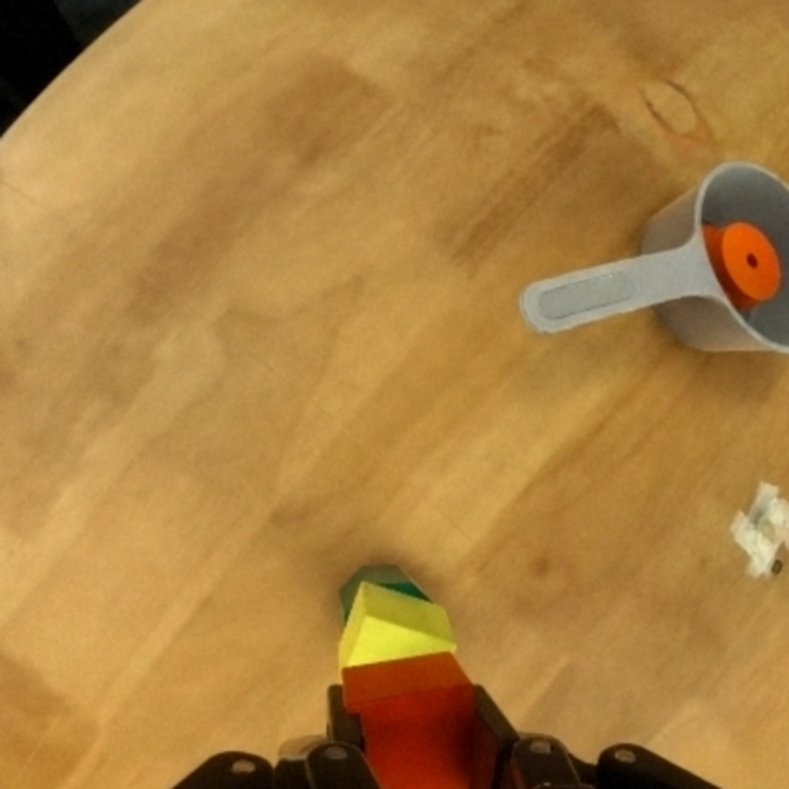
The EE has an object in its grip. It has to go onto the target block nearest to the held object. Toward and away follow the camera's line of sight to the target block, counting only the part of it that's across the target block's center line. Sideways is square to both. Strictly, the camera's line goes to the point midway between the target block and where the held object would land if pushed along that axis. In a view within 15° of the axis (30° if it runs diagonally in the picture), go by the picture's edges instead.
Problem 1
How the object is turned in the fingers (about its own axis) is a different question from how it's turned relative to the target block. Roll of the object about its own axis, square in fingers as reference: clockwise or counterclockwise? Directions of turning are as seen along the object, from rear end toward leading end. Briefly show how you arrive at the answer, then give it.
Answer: Across its leading end, its midline runs from [347, 717] to [456, 699]
Square in the fingers, that would run from [347, 709] to [456, 708]
So it's rolled about 9° counterclockwise
Answer: Counterclockwise
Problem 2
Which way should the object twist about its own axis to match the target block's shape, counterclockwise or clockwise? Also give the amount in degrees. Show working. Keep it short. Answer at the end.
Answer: Across its leading end, its midline runs from [347, 717] to [456, 699]
Matched to the target block, that would run from [350, 693] to [452, 723]
So it's rolled about 27° counterclockwise
Answer: Clockwise, 27 degrees
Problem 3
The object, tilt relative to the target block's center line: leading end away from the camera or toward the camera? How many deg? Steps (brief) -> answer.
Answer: If it were straight, the object would be seen about 26° from end-on
It's seen about 25° from end-on
Its rear end leans 26 - 25 = 1° toward the camera, so its leading end points away from the camera
Answer: Away, 1 degree
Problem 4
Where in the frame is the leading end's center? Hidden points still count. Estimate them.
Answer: [402, 708]
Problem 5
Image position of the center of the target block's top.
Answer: [398, 667]
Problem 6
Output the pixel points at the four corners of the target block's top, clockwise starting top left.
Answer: [364, 614], [458, 643], [428, 716], [337, 690]
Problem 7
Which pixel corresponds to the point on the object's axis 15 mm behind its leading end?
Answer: [411, 730]
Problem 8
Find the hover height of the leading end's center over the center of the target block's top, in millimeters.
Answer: 31.6 mm
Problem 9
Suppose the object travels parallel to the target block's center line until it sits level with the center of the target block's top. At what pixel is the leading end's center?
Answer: [387, 670]
